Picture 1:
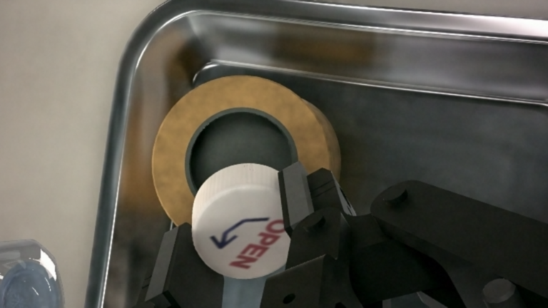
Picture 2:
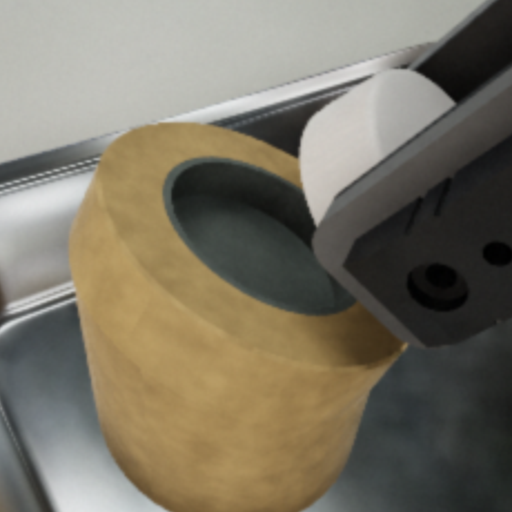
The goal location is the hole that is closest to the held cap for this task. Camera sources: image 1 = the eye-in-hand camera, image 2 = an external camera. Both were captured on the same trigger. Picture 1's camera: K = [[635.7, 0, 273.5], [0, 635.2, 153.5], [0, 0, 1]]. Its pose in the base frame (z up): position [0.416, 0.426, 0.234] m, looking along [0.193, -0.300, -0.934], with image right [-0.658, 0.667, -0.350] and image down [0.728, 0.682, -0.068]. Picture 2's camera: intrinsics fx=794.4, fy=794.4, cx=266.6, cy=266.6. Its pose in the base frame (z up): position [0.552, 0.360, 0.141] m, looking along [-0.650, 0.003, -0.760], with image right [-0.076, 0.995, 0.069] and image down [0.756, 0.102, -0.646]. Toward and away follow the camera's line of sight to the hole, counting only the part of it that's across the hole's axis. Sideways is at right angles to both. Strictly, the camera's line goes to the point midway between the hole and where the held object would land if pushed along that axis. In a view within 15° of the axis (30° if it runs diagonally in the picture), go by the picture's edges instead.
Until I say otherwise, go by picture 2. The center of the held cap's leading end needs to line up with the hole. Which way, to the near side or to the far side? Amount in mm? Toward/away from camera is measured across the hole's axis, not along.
4.8 mm to the far side

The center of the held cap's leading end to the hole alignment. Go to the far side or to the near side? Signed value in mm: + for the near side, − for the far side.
-4.8

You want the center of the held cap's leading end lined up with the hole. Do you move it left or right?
Left

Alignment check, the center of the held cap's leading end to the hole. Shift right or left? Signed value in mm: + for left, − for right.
11.8

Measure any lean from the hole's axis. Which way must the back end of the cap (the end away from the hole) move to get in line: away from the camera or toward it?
Away from the camera

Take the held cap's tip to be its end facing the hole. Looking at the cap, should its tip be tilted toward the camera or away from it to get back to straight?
toward

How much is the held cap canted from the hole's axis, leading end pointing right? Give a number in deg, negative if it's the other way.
-22

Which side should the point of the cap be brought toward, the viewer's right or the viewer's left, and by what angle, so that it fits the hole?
The viewer's right, 22°
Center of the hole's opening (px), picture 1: [242, 165]
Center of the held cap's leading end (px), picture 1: [246, 211]
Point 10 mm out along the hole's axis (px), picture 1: [242, 167]
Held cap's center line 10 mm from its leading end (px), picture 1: [248, 230]
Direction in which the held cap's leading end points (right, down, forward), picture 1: [-0.09, -0.45, 0.89]
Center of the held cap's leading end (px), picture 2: [377, 206]
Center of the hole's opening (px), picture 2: [268, 230]
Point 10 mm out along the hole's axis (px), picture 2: [298, 183]
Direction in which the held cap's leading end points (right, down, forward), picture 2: [-0.68, 0.36, 0.64]
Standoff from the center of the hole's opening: 16.4 mm
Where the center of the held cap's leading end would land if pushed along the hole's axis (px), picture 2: [321, 285]
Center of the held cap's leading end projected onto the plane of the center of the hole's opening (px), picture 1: [245, 204]

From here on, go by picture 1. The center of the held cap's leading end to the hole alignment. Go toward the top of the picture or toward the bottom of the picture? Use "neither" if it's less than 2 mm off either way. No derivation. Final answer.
Up

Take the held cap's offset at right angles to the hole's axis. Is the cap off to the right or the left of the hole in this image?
The right

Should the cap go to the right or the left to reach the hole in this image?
The left
